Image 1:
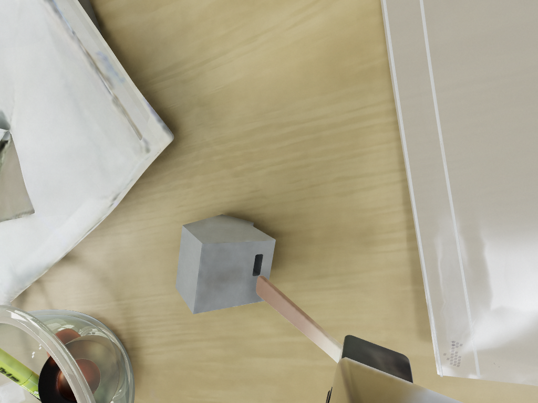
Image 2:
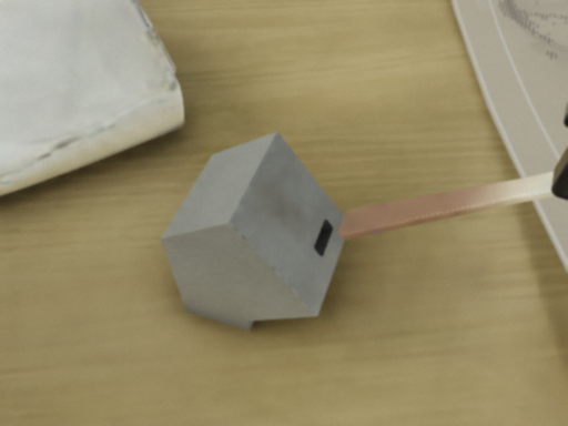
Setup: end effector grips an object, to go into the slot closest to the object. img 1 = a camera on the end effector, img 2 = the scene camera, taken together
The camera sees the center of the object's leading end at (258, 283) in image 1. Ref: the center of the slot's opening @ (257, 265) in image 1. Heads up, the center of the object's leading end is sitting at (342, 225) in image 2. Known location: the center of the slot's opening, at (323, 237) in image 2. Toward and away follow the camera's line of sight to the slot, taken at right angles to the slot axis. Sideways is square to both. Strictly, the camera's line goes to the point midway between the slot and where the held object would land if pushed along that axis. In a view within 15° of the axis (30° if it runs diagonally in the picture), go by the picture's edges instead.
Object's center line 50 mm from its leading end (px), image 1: (316, 333)
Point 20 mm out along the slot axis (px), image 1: (275, 279)
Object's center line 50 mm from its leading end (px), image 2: (489, 196)
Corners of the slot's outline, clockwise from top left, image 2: (325, 217), (333, 227), (322, 258), (313, 247)
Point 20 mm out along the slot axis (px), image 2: (370, 229)
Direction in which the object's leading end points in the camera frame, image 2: [-0.75, 0.18, 0.64]
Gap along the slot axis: 14.7 mm
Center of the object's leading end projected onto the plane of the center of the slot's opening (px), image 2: (308, 232)
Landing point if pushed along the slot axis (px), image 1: (245, 272)
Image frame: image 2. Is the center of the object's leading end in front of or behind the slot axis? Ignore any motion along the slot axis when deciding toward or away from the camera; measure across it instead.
In front
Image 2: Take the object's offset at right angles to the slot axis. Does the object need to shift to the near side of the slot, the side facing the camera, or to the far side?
far
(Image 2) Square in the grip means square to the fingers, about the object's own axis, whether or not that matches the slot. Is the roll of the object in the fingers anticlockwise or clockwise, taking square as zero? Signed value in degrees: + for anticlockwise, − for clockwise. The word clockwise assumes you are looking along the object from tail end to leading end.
1
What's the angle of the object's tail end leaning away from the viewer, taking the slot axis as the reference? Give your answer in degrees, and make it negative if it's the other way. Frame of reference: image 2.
0
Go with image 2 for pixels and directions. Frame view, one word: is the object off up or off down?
up
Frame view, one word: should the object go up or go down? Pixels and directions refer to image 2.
down
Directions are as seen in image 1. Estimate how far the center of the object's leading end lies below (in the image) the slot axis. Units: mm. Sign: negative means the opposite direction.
8.1
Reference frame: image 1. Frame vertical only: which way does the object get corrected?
Toward the top
